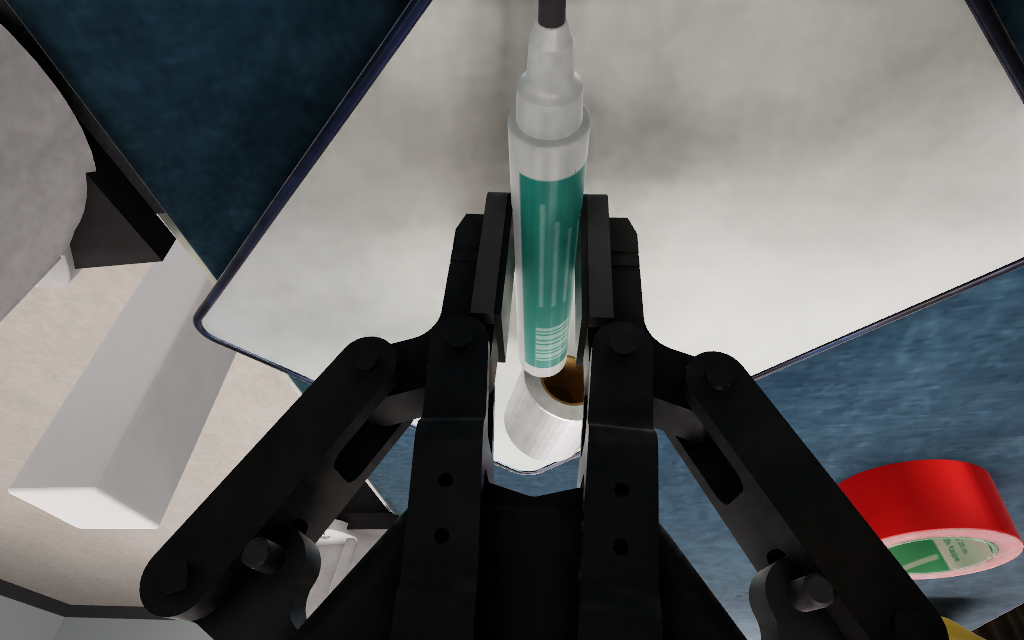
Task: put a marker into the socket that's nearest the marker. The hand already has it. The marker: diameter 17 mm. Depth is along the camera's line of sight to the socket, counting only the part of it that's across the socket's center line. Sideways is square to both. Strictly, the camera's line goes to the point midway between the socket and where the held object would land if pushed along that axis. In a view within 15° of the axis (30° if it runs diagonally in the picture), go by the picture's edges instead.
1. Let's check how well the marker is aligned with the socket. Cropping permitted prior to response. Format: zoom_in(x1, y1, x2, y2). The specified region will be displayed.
zoom_in(440, 200, 670, 430)
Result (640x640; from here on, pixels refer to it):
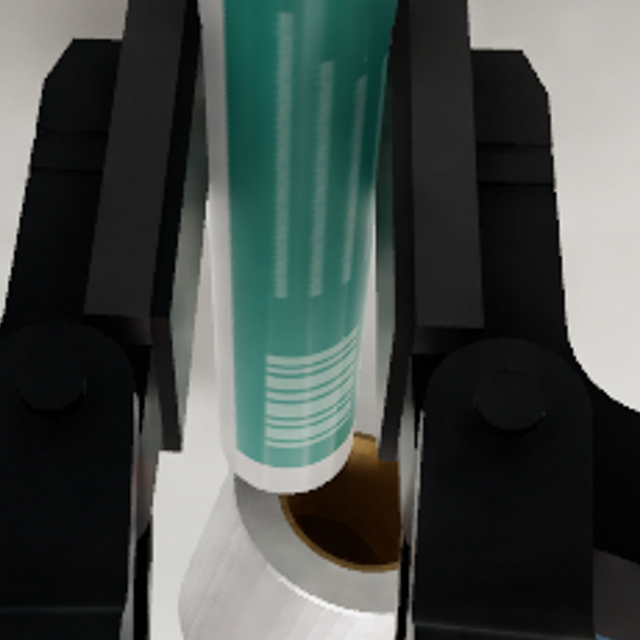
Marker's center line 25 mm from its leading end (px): [288, 333]
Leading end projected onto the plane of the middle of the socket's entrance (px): [272, 465]
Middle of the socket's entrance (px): [358, 499]
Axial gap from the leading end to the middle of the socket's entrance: 7 mm
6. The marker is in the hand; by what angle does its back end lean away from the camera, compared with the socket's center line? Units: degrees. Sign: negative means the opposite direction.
-13.3
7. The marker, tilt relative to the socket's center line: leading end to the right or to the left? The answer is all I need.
Right
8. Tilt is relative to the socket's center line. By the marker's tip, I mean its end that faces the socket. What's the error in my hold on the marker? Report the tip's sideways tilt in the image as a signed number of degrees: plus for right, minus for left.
9.8°
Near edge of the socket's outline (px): [332, 555]
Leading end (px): [286, 434]
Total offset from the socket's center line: 12 mm
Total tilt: 16.5°
